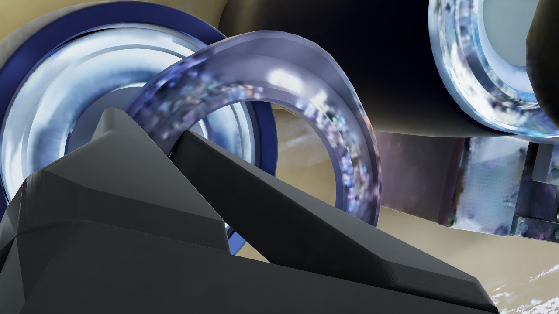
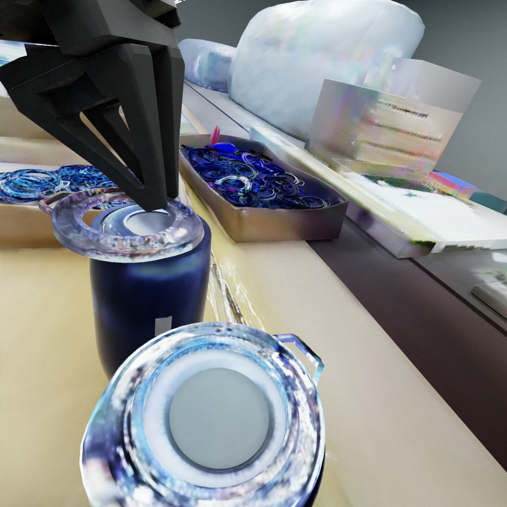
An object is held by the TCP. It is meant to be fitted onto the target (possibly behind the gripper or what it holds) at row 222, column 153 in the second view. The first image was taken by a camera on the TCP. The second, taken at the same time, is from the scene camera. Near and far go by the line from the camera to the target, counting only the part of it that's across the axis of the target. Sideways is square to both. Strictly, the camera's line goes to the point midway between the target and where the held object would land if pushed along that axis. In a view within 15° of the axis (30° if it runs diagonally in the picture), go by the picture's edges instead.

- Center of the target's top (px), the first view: (143, 161)
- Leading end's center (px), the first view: (246, 206)
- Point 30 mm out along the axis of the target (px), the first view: (182, 179)
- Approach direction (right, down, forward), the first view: [-0.43, -0.11, 0.90]
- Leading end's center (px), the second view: (126, 223)
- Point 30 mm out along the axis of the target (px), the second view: (154, 177)
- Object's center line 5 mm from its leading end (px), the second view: (126, 215)
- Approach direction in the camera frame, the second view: [-0.21, 0.82, 0.53]
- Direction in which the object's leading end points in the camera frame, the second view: [-0.21, 0.82, 0.53]
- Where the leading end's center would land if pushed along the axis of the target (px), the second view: (127, 238)
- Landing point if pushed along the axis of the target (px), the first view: (231, 200)
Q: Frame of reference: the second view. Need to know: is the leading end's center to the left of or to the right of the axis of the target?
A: Left
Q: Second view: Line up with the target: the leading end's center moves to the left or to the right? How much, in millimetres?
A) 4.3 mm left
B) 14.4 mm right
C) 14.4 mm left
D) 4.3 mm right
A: B
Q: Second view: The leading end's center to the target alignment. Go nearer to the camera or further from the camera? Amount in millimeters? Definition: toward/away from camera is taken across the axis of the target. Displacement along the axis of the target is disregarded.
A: 19.3 mm further
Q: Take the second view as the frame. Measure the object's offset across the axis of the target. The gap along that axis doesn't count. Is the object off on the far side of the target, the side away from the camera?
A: No
